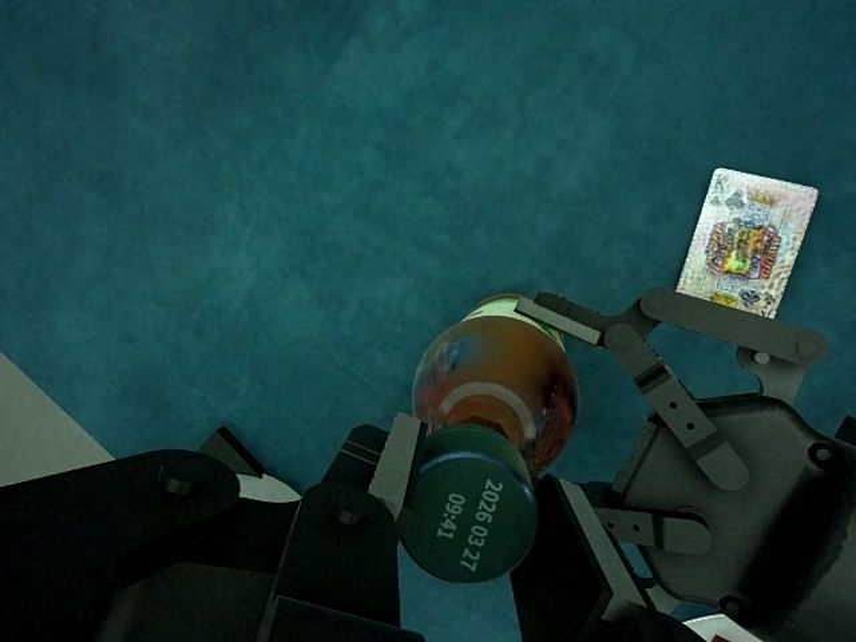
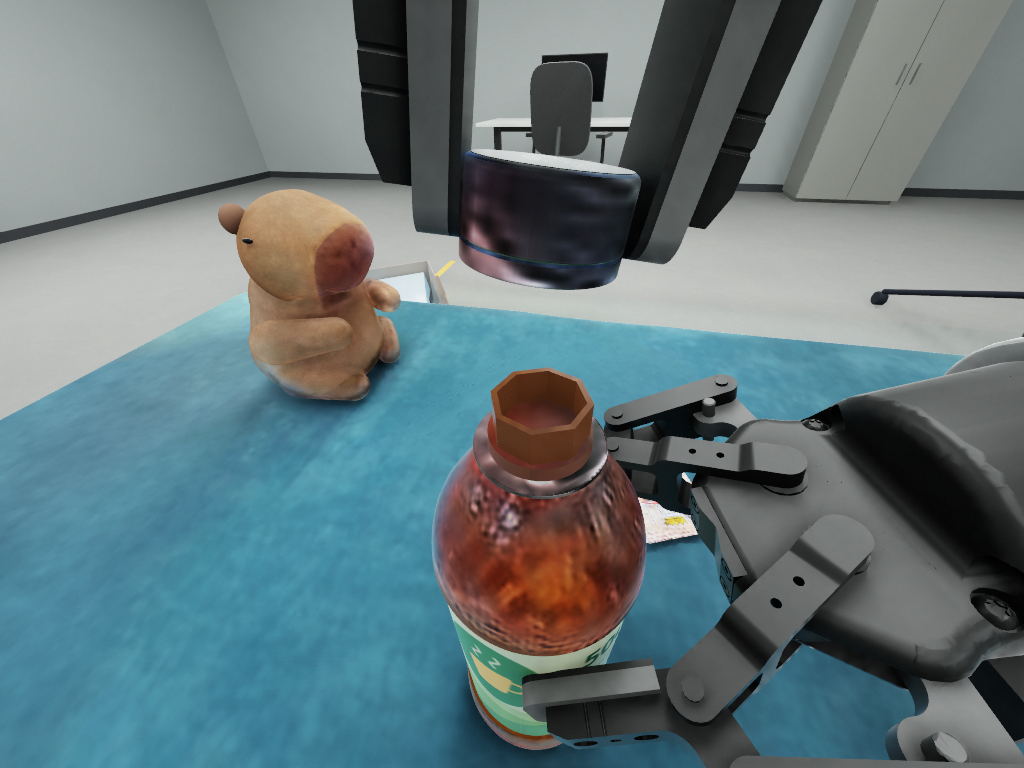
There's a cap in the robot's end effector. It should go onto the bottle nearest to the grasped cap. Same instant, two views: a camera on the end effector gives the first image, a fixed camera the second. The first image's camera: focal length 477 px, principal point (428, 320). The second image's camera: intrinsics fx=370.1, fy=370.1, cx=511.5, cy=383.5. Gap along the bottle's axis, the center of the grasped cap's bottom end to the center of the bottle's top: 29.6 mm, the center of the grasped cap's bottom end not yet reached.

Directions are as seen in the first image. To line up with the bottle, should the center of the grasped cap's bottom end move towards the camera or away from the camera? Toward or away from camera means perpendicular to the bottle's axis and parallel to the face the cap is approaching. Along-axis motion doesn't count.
away
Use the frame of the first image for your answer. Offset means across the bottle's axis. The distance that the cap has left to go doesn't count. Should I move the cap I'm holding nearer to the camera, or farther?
I should move it farther.
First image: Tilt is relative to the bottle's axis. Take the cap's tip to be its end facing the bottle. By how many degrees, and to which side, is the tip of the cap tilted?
8° to the left
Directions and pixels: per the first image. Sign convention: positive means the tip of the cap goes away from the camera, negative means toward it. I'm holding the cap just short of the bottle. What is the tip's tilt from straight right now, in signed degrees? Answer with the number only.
2
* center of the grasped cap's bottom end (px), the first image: (465, 484)
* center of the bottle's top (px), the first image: (477, 449)
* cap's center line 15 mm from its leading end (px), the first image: (466, 519)
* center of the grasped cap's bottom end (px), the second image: (538, 260)
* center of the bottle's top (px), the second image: (540, 396)
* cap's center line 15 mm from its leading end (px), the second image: (552, 165)
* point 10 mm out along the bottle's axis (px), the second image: (542, 360)
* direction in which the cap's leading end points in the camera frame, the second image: [-0.11, 0.81, 0.57]
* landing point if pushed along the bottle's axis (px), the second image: (534, 387)
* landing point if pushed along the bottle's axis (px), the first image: (478, 438)
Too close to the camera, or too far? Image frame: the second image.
Too far.
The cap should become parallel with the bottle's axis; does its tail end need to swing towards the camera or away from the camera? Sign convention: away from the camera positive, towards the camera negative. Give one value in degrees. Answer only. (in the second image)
-4
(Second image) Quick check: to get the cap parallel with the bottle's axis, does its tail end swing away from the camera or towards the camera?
towards
